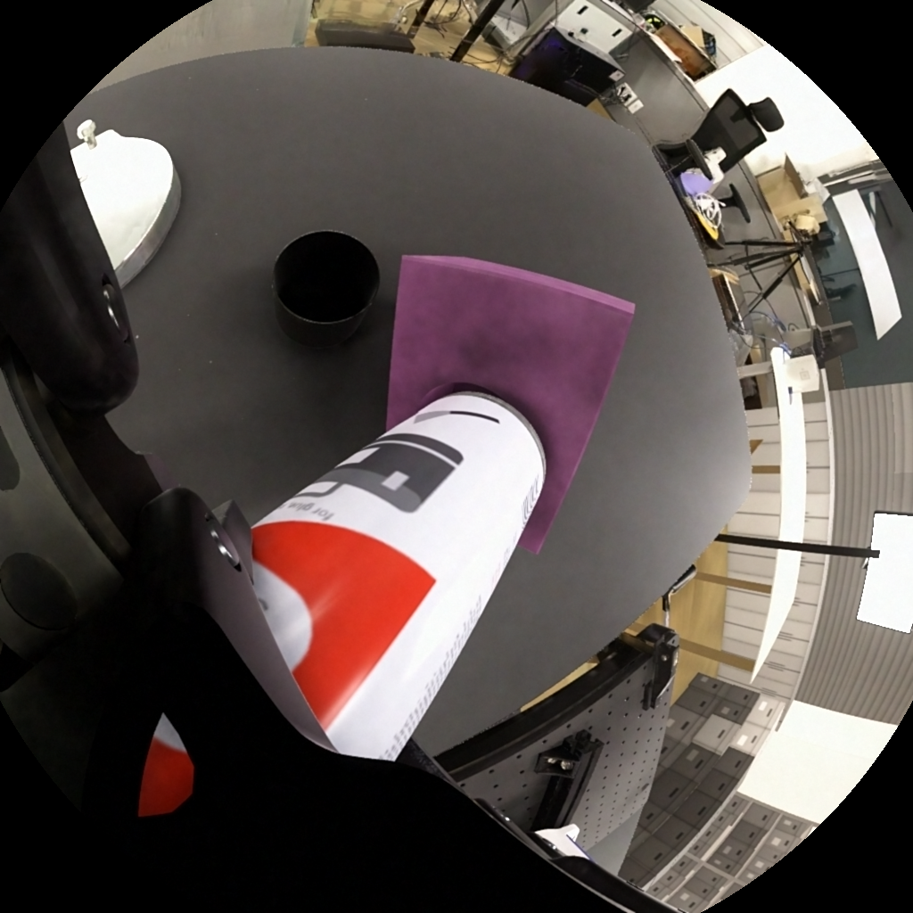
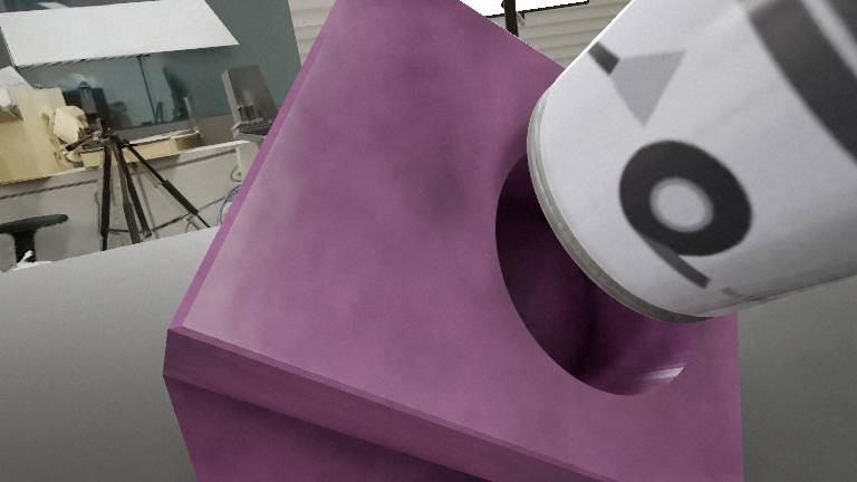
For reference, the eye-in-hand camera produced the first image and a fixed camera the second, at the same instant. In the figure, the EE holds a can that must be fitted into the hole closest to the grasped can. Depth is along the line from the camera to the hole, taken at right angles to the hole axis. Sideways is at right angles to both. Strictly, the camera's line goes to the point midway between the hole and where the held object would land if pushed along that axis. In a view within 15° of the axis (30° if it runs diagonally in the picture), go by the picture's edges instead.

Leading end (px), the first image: [476, 459]
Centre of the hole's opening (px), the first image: [467, 446]
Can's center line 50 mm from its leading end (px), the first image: [404, 542]
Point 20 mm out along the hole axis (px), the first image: [443, 469]
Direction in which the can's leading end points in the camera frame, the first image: [0.42, -0.43, 0.80]
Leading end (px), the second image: [640, 190]
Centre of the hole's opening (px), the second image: [607, 258]
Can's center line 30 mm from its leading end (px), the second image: [799, 92]
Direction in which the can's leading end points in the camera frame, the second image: [-0.41, 0.38, 0.83]
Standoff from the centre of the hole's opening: 12.0 mm
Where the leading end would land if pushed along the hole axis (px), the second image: [595, 213]
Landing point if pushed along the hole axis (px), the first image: [489, 445]
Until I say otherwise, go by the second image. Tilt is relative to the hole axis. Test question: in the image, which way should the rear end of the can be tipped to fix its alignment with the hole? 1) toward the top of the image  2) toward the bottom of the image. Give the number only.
2
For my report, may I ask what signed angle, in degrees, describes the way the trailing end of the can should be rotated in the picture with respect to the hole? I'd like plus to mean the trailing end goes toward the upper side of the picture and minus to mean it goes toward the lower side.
-4°
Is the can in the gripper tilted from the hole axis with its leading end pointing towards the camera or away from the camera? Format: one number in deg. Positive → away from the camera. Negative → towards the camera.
0
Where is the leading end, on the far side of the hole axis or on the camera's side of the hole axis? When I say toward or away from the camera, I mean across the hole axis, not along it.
Far side
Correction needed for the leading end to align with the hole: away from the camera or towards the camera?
Towards
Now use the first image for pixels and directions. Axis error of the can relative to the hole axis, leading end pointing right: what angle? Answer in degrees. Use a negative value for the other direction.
-1
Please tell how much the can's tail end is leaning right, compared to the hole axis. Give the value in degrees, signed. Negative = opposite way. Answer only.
1
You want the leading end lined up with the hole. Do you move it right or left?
Left
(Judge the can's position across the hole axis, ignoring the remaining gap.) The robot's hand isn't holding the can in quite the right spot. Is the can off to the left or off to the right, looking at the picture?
It's off to the right.
